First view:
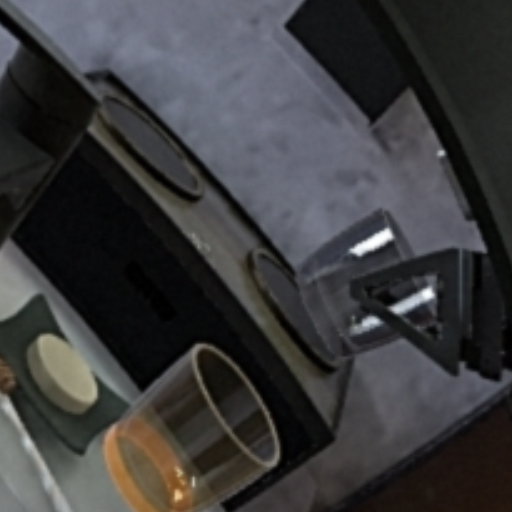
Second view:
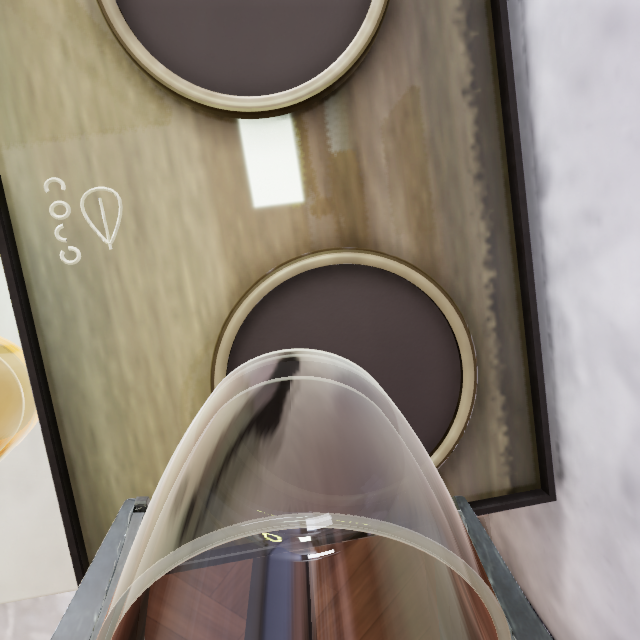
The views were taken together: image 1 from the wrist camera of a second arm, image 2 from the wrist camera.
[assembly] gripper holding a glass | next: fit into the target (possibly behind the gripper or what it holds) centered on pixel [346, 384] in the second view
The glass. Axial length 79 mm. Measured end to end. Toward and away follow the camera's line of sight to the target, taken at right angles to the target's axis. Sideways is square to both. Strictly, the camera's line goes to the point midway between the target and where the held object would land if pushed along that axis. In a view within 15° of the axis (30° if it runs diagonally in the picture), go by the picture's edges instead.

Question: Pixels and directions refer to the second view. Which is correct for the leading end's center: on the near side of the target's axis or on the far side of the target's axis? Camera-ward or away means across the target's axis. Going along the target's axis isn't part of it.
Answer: Far side
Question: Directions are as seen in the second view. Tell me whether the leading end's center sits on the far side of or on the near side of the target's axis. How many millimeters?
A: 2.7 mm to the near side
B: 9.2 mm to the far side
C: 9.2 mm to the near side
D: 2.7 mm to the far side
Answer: B
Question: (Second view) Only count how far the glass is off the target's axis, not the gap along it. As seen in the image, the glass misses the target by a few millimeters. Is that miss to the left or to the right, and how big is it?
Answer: To the left, 19.2 mm
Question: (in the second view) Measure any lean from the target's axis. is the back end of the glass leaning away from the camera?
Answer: yes
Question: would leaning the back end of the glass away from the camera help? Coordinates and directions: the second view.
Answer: no
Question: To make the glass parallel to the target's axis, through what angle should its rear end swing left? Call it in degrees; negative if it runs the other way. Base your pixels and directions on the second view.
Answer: -2
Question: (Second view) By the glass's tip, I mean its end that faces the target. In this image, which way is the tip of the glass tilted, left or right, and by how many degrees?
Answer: Right, 2 degrees
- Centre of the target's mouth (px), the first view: [298, 305]
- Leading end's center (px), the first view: [320, 313]
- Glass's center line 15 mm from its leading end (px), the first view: [337, 303]
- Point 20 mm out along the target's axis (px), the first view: [318, 288]
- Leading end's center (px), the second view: [298, 437]
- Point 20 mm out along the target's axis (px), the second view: [354, 402]
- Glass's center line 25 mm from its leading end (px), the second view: [300, 487]
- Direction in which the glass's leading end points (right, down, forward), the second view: [-0.06, -0.32, 0.95]
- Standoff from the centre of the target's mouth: 14.5 mm
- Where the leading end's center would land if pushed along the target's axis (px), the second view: [297, 421]
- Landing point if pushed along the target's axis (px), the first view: [305, 325]
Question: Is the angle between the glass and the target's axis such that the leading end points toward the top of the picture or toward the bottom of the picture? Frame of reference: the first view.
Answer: Up
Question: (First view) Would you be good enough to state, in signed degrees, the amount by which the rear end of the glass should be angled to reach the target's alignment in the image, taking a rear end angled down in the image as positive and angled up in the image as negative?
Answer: -10°
